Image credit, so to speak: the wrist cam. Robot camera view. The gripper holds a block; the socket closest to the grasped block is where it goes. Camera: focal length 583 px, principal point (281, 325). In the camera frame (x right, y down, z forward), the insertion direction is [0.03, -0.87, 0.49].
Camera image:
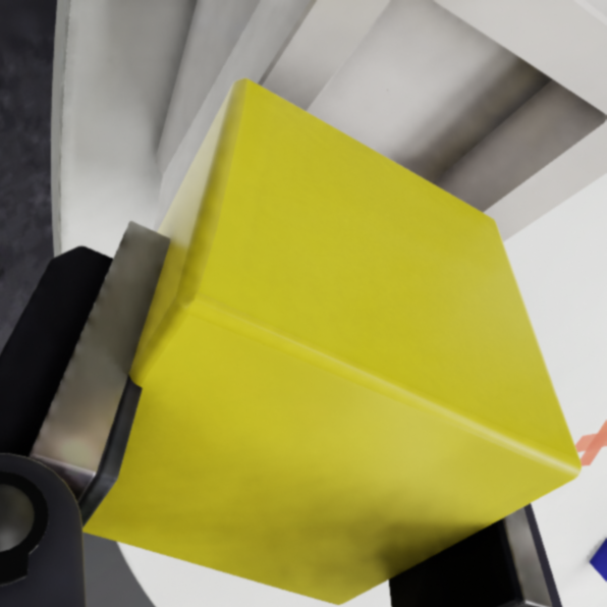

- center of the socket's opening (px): (418, 151)
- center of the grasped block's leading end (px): (298, 258)
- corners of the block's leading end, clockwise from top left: (238, 68), (499, 218), (336, 379), (125, 292)
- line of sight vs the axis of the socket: 45°
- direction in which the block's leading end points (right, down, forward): [0.04, -0.71, 0.71]
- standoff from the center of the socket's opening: 27.4 mm
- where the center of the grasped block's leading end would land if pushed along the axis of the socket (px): (300, 150)
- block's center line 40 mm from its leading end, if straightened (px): (294, 475)

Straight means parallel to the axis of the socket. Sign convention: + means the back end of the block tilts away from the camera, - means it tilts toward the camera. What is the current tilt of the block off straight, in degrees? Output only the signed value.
-15

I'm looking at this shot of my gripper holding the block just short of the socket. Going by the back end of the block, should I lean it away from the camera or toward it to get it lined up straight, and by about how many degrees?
Away from the camera, 15°

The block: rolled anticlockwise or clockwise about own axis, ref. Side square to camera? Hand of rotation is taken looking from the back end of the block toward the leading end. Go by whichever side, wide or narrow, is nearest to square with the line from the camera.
clockwise

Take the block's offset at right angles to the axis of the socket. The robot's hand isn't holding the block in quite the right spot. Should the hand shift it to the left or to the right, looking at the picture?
It should shift it to the right.

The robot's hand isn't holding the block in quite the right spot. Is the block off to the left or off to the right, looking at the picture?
It's off to the left.
